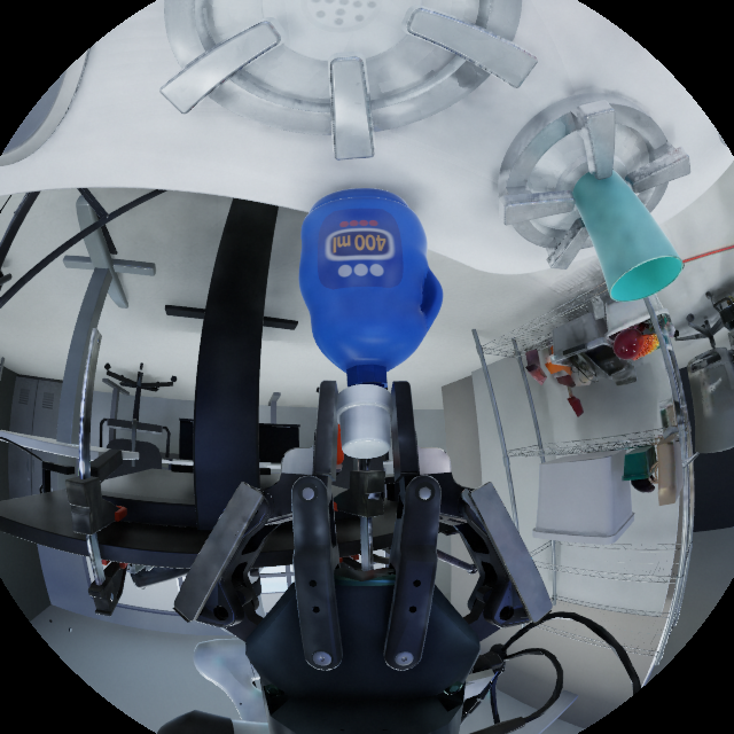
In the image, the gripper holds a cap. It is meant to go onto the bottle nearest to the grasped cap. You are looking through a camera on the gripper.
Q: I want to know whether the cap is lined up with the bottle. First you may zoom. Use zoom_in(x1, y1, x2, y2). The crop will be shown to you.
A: zoom_in(310, 350, 430, 470)
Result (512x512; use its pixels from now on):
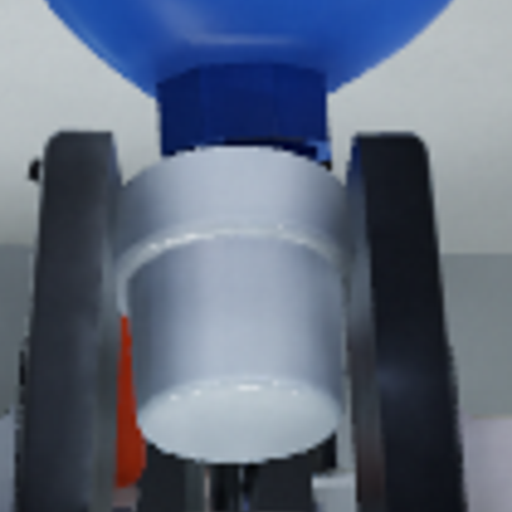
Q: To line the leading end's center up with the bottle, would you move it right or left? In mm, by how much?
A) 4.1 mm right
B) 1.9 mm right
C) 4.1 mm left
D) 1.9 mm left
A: B
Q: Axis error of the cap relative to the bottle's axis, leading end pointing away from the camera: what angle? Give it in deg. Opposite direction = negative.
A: 23
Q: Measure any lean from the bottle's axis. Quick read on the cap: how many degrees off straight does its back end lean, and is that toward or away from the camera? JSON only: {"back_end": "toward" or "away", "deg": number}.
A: {"back_end": "toward", "deg": 23}
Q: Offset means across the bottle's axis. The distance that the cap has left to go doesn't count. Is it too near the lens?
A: Yes
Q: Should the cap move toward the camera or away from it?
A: away
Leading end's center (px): (231, 215)
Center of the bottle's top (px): (246, 158)
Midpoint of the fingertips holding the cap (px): (235, 178)
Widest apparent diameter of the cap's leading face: 243 px
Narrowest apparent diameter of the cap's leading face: 134 px
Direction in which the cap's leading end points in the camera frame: [-0.05, -0.76, 0.64]
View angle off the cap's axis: 57 deg
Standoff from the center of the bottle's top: 7.8 mm
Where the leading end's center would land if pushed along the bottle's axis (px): (228, 141)
